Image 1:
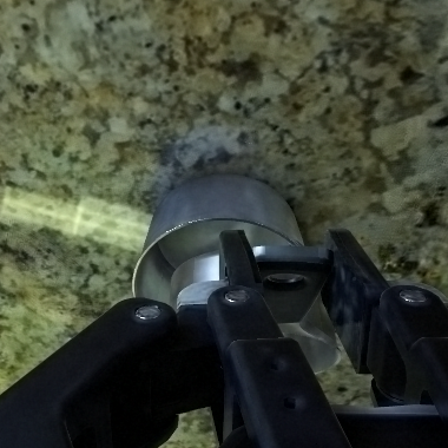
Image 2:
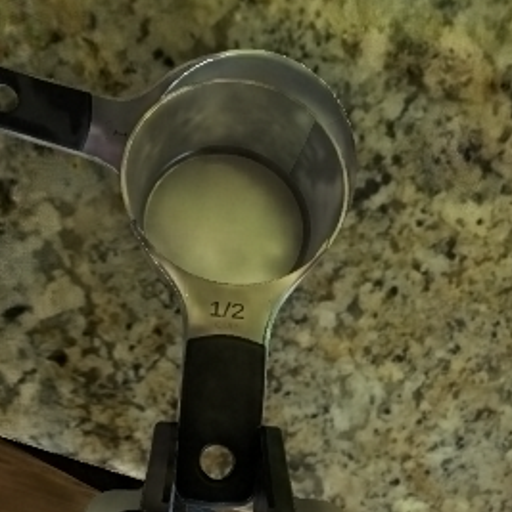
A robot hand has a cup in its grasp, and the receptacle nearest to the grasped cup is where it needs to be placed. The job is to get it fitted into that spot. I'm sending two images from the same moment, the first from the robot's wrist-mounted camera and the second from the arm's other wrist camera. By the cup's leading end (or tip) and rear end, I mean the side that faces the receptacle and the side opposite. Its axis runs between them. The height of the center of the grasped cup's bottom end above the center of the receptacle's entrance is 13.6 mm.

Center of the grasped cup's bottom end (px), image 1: (245, 278)
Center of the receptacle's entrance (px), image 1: (223, 292)
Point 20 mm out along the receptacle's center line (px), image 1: (223, 323)
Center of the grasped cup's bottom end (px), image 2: (225, 226)
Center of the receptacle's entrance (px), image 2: (248, 172)
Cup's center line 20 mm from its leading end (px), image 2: (231, 201)
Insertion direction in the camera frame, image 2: [-0.10, -0.25, 0.96]
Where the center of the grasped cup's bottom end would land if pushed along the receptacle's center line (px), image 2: (221, 226)
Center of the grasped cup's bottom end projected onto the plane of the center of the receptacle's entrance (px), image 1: (244, 258)
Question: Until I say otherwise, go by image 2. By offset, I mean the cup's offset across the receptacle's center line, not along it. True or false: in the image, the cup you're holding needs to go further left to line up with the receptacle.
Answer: False
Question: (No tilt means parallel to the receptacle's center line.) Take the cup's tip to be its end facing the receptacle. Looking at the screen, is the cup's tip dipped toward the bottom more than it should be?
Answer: Yes
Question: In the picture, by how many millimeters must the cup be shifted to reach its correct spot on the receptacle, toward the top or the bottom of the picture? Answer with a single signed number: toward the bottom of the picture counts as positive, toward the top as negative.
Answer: -20.5 mm
